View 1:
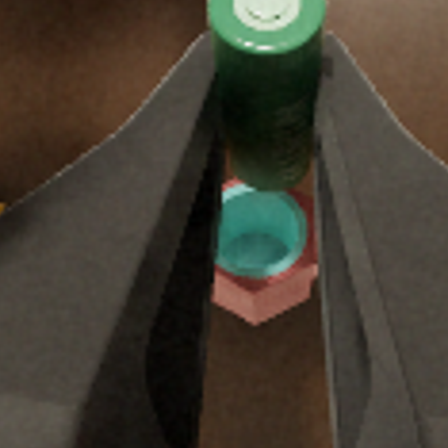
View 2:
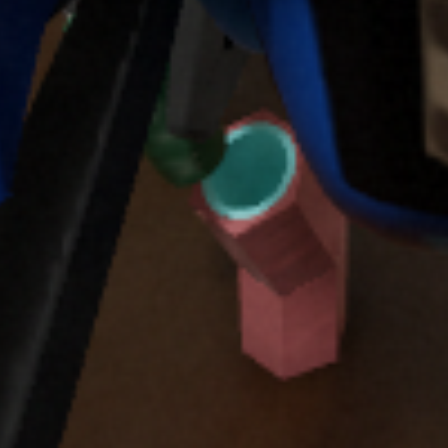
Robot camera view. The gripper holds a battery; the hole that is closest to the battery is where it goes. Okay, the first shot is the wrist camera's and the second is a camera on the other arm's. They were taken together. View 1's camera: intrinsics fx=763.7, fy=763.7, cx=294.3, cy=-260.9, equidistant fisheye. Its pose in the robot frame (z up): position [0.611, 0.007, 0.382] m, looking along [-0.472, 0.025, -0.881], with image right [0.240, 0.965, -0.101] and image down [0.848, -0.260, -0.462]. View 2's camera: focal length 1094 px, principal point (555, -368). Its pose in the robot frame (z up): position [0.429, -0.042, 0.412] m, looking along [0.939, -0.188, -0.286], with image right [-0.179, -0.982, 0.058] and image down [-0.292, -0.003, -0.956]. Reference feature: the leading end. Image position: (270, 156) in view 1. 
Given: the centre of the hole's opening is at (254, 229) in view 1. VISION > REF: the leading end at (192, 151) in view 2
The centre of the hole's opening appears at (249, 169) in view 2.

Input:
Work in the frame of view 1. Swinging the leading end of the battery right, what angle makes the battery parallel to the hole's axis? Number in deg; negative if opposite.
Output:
-1
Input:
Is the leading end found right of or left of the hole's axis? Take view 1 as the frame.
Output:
Right
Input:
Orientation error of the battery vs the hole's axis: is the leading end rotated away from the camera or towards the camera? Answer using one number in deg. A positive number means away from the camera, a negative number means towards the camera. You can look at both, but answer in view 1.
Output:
0
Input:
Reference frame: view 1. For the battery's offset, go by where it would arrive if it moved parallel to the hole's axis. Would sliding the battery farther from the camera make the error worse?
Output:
Yes
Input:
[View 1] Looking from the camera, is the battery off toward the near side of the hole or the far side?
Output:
Far side
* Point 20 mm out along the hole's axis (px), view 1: (253, 198)
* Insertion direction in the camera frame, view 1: [-0.03, 0.80, 0.60]
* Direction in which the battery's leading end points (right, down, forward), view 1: [-0.02, 0.80, 0.60]
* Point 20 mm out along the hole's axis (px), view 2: (221, 128)
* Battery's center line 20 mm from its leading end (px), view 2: (160, 104)
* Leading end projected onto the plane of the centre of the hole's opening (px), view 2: (229, 200)
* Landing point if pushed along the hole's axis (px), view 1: (269, 200)
